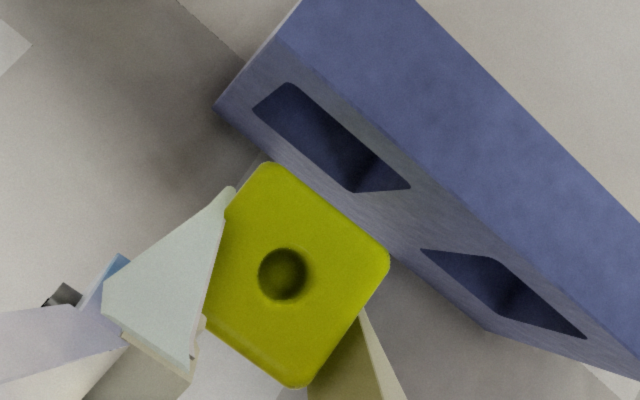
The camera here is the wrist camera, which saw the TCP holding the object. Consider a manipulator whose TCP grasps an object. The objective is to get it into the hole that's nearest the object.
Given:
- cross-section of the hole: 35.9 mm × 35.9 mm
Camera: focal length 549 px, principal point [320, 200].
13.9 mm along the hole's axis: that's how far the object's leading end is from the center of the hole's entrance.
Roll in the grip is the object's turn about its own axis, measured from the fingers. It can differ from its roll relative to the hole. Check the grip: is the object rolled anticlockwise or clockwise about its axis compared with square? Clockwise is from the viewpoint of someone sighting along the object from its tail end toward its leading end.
Anticlockwise

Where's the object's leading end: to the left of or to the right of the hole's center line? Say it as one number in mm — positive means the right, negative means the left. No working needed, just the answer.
7.8

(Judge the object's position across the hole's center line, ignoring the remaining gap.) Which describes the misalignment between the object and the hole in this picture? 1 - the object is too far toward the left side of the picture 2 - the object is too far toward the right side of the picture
2

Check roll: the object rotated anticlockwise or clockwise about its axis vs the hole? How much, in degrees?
8 degrees anticlockwise

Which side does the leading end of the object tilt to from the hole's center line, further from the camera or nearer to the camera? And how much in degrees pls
1 degree nearer

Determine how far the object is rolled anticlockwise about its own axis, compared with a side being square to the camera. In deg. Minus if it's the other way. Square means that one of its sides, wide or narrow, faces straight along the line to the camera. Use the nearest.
-8
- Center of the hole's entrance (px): [324, 145]
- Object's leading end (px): [318, 210]
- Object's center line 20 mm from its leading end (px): [266, 280]
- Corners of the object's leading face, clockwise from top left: [271, 153], [400, 256], [354, 253], [253, 174]
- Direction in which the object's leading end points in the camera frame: [0.59, -0.78, 0.19]
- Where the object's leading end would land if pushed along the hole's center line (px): [351, 164]
